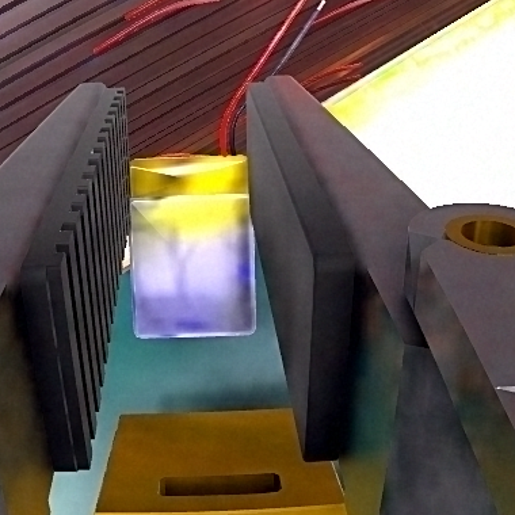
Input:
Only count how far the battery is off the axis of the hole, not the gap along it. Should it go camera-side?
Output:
Yes.

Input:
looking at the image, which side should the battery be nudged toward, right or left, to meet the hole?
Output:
right

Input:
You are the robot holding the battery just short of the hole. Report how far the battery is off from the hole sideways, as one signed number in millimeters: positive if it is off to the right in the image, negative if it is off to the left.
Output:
-3.2 mm
